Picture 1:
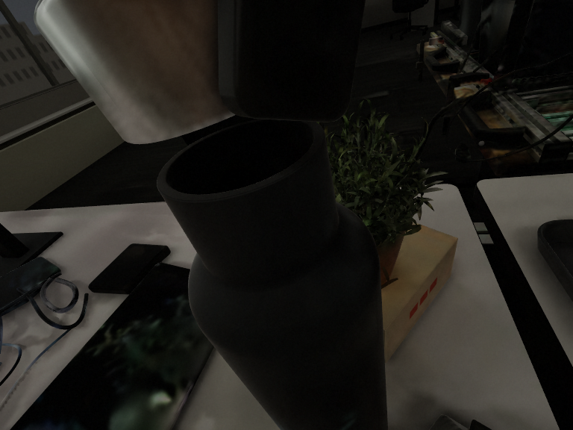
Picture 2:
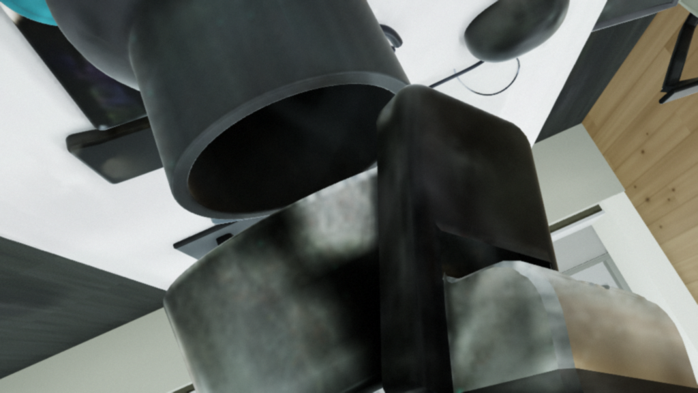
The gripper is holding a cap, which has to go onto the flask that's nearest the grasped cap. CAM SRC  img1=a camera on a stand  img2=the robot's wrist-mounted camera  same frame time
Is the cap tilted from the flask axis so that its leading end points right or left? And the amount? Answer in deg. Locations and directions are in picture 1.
7° right
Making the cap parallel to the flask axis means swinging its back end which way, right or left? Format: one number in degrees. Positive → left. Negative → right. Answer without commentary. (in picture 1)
-7
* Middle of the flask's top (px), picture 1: [239, 149]
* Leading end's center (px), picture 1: [232, 84]
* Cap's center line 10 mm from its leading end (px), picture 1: [211, 38]
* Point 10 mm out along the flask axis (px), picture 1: [226, 114]
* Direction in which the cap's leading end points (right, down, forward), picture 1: [0.34, 0.73, 0.59]
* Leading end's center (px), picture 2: [326, 234]
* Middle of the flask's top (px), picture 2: [302, 158]
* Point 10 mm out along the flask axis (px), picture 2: [321, 204]
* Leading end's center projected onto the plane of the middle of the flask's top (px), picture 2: [292, 152]
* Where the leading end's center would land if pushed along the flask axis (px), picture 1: [252, 146]
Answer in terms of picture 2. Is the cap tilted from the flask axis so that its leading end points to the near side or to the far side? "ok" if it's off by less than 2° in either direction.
Near side
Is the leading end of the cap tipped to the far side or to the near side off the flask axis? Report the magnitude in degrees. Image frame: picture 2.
6° to the near side
